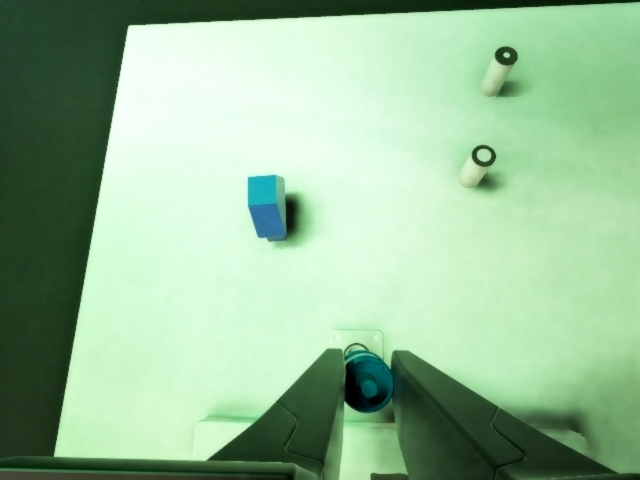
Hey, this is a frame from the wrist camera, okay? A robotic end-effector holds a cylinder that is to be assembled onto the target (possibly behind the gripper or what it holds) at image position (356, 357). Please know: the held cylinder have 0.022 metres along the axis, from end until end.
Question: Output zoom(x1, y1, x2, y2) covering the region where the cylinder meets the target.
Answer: zoom(320, 340, 420, 440)
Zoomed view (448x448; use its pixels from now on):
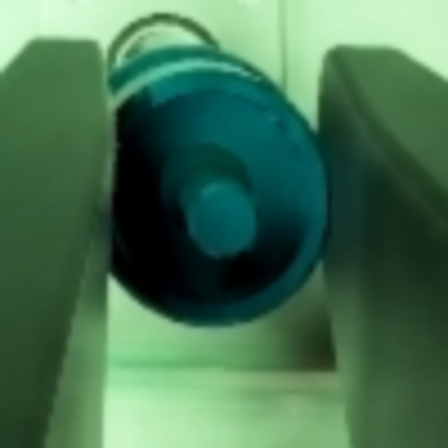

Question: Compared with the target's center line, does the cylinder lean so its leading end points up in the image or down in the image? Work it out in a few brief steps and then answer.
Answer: Leading end at [186, 162]
20 mm back along its center line: [219, 211]
If it were straight, that would be at [193, 185]
The difference has a component of 26.4 px down in the image
At about 20.48 px/mm, that's 26.4 / 20.48 = 1.3 mm
Its tail end leans asin(1.3 / 20) = 4° that way, so its leading end points up in the image
Answer: Up

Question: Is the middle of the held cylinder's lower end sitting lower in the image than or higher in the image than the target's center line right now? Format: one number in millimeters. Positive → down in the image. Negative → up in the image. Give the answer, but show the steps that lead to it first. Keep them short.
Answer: Leading end at [186, 162], target at [164, 78]
Gap along the axis ≈ 6.3 mm
Pushed straight on, it lands at [184, 157]
Its miss has a component of 79.1 px down in the image
Scale that way ≈ 15.87 px/mm
Offset = 79.1 / 15.87 = 5.0 mm
Answer: +5.0

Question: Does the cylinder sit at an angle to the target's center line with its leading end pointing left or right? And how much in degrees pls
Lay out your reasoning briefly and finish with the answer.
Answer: Leading end at [186, 162]
20 mm back along its center line: [219, 211]
If it were straight, that would be at [193, 185]
The difference has a component of 25.5 px right
At about 19.46 px/mm, that's 25.5 / 19.46 = 1.3 mm
Its tail end leans asin(1.3 / 20) = 4° that way, so its leading end points left
Answer: Left, 4 degrees
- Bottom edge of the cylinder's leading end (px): [188, 288]
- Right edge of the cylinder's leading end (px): [305, 162]
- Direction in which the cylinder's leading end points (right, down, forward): [0.01, 0.20, 0.98]
